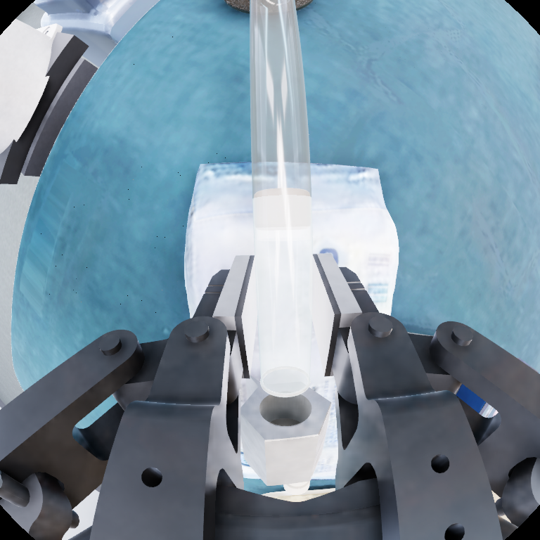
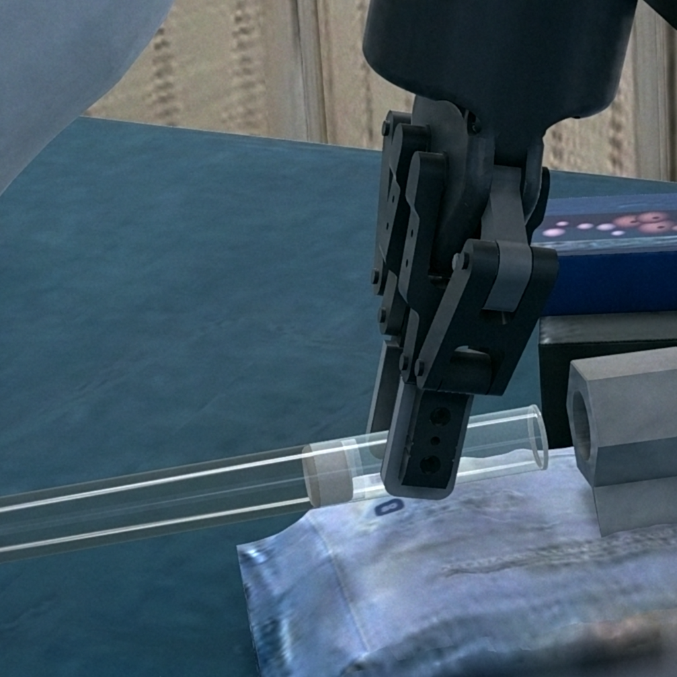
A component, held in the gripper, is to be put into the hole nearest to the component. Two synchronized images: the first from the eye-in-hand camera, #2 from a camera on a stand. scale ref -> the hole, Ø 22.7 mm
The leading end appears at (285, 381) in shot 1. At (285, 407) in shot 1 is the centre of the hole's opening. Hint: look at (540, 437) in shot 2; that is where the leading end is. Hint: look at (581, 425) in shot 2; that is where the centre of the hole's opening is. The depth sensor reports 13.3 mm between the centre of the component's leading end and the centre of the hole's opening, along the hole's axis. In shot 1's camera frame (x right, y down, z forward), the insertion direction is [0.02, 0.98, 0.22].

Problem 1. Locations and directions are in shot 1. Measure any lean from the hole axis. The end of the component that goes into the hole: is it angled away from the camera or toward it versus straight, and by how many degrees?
Toward the camera, 1.8°

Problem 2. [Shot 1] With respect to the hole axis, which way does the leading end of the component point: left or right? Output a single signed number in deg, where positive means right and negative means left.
1.0

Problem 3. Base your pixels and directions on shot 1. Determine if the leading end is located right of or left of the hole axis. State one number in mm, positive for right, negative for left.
-0.4

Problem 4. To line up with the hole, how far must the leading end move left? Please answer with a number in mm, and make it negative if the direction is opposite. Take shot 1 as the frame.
-0.4

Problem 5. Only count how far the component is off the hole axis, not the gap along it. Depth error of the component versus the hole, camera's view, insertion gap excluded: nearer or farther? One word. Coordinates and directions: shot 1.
farther
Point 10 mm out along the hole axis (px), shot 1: (286, 390)
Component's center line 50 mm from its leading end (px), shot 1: (283, 261)
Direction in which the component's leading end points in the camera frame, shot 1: [0.03, 0.98, 0.19]
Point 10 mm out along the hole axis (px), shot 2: (550, 429)
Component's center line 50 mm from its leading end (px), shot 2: (383, 464)
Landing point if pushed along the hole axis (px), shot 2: (582, 431)
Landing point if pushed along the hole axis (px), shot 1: (284, 404)
